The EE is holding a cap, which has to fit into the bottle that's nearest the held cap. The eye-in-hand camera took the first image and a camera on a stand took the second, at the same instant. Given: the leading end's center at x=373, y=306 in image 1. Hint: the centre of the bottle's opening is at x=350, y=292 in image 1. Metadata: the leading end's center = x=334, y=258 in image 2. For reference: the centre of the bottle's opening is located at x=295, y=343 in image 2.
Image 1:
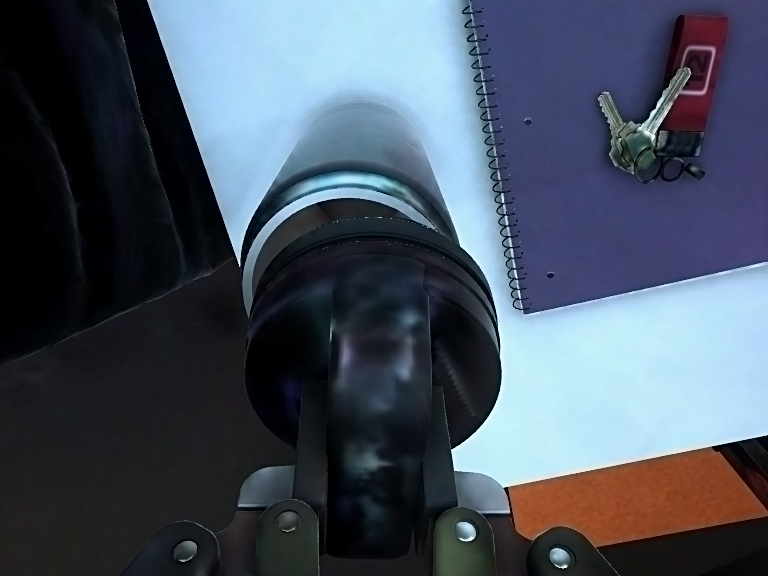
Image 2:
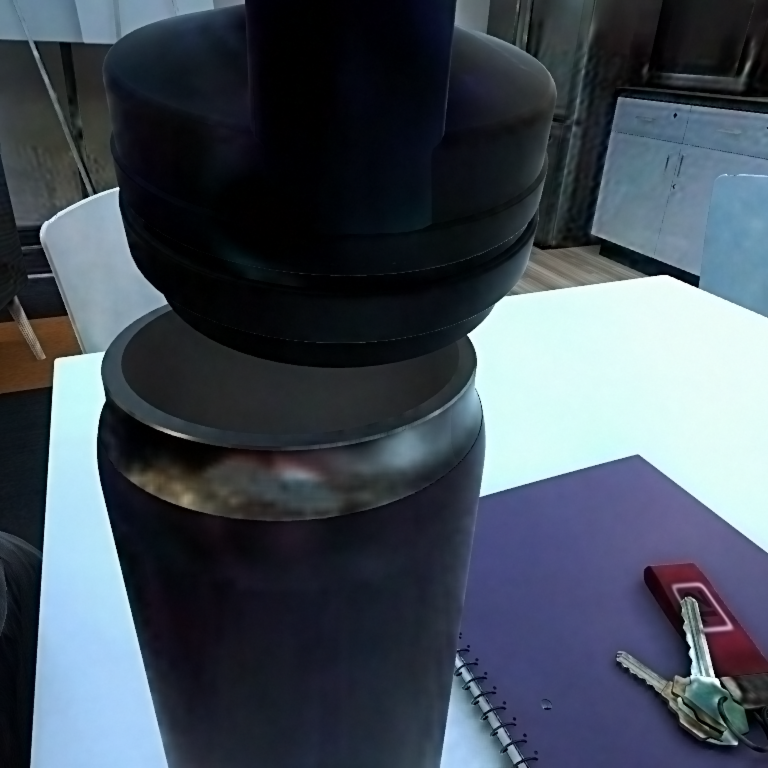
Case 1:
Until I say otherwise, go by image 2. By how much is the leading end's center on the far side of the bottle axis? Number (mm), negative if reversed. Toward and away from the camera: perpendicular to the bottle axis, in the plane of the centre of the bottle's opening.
3.5
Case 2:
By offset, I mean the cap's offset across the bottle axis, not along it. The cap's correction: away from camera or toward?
Toward the camera.
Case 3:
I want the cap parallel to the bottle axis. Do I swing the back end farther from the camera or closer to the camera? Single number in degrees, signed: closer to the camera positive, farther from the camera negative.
-13
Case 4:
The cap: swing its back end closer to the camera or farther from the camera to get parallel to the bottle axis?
Farther
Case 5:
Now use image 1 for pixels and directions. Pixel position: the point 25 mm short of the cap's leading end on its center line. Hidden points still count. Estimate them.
x=373, y=357
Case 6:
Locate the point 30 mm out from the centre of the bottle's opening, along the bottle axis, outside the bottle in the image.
x=346, y=330
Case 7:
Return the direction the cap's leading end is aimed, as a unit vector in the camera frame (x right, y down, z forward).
[-0.01, -0.59, 0.81]
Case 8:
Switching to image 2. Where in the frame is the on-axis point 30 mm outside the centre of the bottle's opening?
x=290, y=201
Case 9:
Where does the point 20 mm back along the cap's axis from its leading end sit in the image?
x=335, y=163
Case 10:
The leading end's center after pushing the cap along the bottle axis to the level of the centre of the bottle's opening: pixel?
x=334, y=335
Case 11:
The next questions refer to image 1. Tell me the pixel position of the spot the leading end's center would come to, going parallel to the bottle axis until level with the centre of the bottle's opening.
x=373, y=285
